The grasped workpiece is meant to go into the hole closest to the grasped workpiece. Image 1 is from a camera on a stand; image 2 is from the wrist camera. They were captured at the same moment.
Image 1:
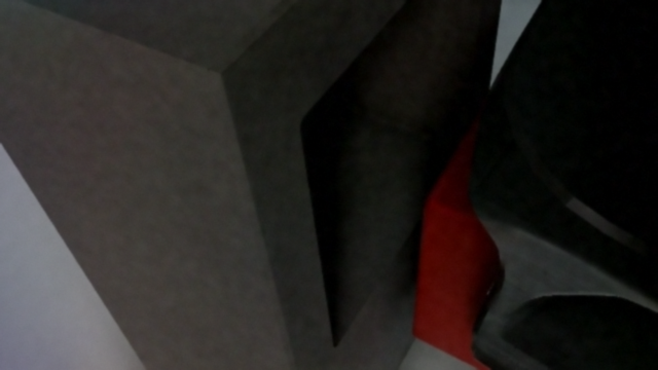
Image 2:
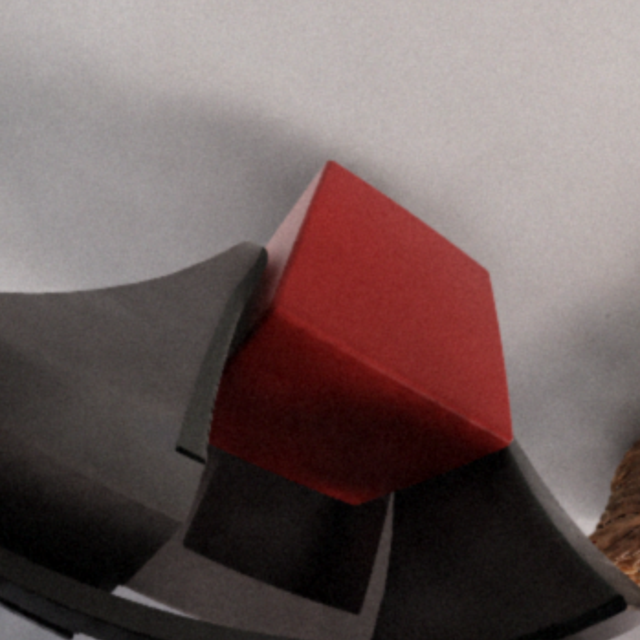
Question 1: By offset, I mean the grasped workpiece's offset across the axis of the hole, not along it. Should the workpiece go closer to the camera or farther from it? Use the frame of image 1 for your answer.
Closer
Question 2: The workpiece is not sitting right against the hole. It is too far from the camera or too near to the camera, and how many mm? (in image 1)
Too far from the camera, by 28.3 mm.
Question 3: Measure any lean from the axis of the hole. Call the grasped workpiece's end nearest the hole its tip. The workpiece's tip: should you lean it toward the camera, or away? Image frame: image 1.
away
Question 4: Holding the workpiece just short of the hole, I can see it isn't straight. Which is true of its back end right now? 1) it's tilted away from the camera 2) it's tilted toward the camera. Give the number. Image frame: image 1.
1
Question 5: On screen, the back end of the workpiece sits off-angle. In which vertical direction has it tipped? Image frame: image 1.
Down
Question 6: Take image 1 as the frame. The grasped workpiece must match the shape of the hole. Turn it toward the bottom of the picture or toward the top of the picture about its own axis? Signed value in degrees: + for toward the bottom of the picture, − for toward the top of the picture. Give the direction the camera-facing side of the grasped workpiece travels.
-4.4
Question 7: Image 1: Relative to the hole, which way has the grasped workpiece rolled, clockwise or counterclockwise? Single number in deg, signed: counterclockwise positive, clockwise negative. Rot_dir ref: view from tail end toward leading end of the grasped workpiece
+4.4
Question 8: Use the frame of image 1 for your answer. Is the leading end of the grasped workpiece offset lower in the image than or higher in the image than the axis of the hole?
lower
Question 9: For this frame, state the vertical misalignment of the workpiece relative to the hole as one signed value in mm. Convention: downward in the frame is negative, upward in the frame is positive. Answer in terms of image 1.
-2.3 mm
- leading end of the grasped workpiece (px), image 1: (472, 178)
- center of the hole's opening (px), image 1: (408, 140)
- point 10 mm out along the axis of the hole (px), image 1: (468, 162)
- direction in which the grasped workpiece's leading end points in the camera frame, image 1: [-0.86, -0.38, 0.34]
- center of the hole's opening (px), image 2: (309, 496)
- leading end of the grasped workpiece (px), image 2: (292, 390)
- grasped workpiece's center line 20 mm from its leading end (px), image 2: (333, 354)
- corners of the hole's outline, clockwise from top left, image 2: (260, 372), (399, 454), (359, 615), (180, 546)
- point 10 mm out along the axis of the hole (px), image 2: (329, 490)
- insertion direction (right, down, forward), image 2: [-0.49, 0.48, 0.73]
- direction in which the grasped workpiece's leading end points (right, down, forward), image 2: [-0.49, 0.53, 0.69]
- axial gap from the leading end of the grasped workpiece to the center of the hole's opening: 5.3 mm
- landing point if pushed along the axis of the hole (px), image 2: (283, 396)
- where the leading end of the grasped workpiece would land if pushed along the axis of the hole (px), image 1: (447, 168)
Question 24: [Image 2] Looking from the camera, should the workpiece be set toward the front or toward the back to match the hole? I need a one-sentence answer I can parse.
It should be set toward the front.
